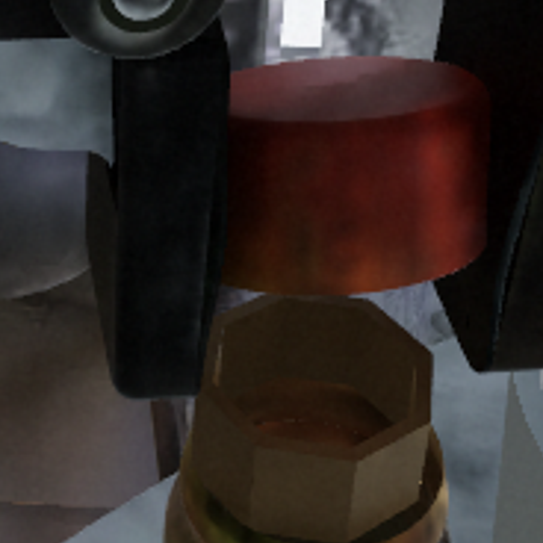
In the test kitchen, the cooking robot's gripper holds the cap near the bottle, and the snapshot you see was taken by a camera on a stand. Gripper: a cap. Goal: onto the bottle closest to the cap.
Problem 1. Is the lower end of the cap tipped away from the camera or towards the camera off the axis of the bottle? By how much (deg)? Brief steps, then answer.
If it were straight, the cap would be seen about 50° from end-on
It's seen about 71° from end-on
Its rear end leans 71 - 50 = 21° away from the camera, so its lower end points towards the camera
Answer: 21° towards

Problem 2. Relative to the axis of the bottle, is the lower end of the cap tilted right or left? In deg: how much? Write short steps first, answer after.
Lower end at (334, 243)
10 mm back along its center line: (329, 125)
If it were straight, that would be at (345, 146)
The difference has a component of 18.8 px left
At about 12.61 px/mm, that's 18.8 / 12.61 = 1.5 mm
Its rear end leans asin(1.5 / 10) = 9° that way, so its lower end points right
Answer: 9° right
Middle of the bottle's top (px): (315, 369)
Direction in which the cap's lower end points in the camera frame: [0.06, 0.98, 0.16]

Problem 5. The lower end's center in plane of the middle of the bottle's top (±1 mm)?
No
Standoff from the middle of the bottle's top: 13.1 mm
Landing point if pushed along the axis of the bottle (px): (320, 360)
